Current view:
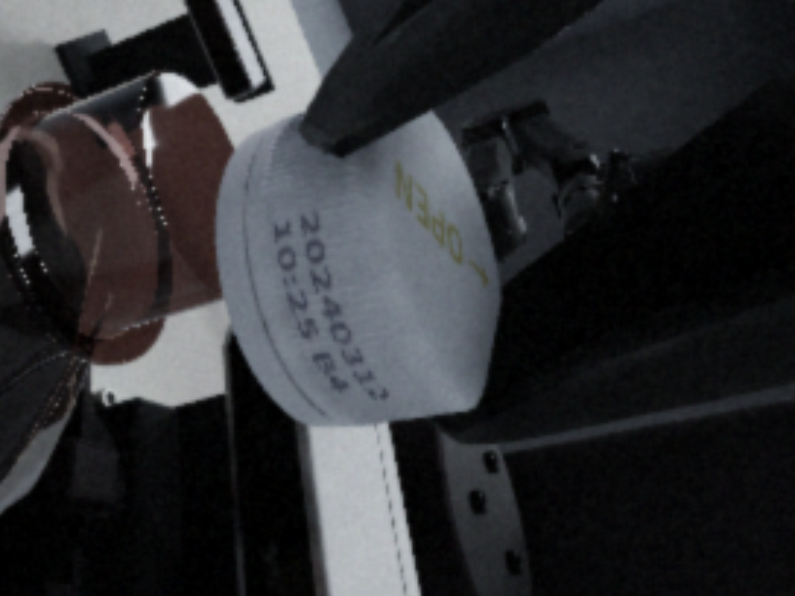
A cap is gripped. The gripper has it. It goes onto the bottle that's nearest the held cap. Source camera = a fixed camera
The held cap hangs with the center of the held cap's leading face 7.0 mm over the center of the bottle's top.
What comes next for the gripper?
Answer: Tilt the cap's tail end 12.3° farther from the camera, pivoting on its leading end. Move the cap 11.9 mm up in the image and 1.1 mm closer to the camera. Then guide it straight on.
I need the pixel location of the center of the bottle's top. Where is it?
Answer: (205, 180)
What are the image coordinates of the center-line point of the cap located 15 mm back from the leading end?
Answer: (444, 237)
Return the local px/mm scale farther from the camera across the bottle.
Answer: 3.8
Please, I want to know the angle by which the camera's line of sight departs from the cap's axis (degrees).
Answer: 60.3°
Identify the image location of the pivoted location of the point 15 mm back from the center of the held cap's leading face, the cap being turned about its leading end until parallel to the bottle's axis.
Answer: (449, 227)
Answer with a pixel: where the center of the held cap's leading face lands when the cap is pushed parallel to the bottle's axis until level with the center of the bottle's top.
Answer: (244, 289)
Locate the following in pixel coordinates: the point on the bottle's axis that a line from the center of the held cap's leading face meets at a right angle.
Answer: (266, 159)
